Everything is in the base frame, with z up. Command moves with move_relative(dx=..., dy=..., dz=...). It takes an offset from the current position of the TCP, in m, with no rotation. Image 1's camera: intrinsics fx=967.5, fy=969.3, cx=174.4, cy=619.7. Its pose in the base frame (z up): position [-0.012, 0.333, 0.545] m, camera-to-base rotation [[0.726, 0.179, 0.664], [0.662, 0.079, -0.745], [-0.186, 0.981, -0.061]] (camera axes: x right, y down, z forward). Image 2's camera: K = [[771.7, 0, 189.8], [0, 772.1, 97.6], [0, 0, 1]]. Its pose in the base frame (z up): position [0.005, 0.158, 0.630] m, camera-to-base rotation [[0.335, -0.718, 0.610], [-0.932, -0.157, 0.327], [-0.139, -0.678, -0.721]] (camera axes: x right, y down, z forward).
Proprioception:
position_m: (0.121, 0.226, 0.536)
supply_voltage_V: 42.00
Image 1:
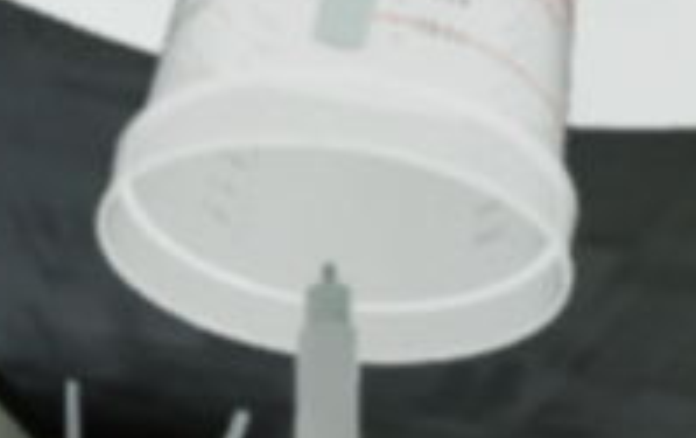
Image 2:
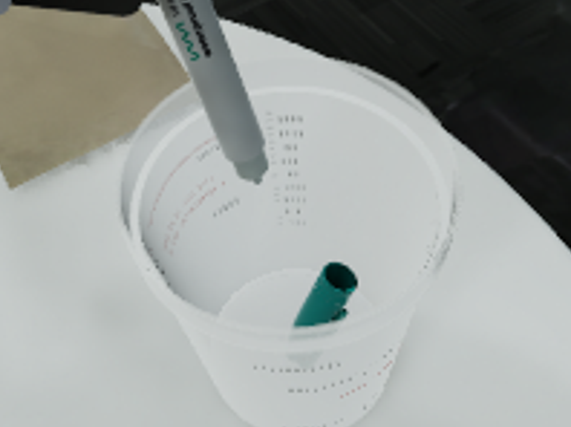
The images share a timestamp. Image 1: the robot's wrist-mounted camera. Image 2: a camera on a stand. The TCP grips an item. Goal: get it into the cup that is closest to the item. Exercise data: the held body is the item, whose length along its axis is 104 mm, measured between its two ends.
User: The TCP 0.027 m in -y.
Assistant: move_relative(dx=0.000, dy=-0.027, dz=0.000)
